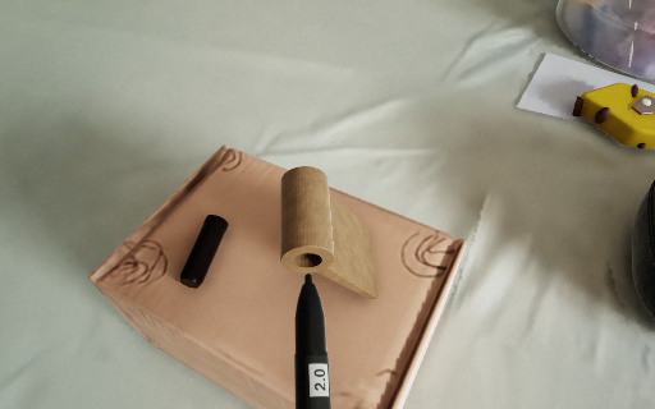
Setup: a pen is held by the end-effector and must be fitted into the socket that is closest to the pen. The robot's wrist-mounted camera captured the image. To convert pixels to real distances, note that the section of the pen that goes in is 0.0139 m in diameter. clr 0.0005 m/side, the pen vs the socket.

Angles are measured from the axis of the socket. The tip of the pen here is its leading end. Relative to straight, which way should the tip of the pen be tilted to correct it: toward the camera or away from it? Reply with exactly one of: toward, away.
away

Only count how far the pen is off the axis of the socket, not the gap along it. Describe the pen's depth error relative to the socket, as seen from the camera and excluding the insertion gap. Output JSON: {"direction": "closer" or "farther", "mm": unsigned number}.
{"direction": "closer", "mm": 7.8}

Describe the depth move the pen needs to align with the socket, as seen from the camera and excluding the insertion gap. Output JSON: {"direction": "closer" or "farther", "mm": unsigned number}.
{"direction": "farther", "mm": 7.8}
